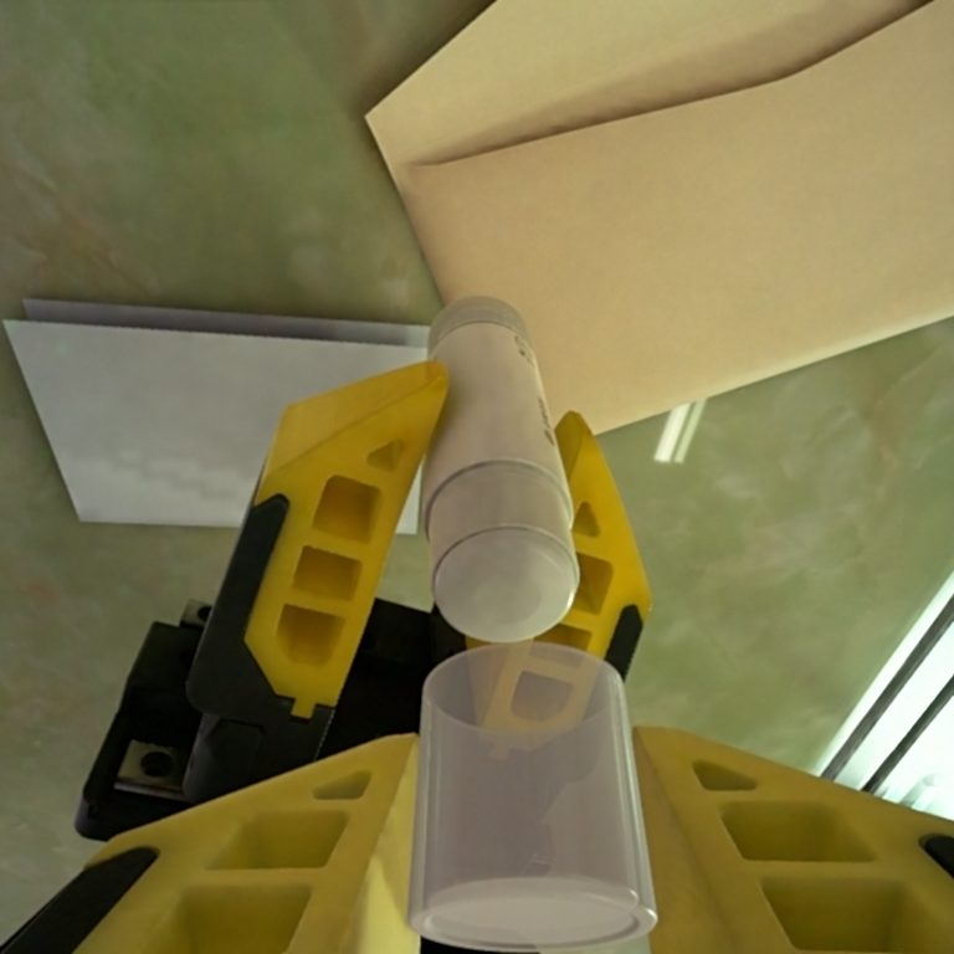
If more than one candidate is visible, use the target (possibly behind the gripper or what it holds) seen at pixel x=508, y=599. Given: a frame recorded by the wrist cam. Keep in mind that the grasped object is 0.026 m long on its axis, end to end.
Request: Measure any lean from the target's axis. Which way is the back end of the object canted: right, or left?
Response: It's canted left.

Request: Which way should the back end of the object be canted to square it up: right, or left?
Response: It should be canted right.

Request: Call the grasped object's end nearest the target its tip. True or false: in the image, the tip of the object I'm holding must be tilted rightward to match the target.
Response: False

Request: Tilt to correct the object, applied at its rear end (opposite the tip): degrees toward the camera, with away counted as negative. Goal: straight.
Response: 12°

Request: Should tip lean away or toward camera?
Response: away
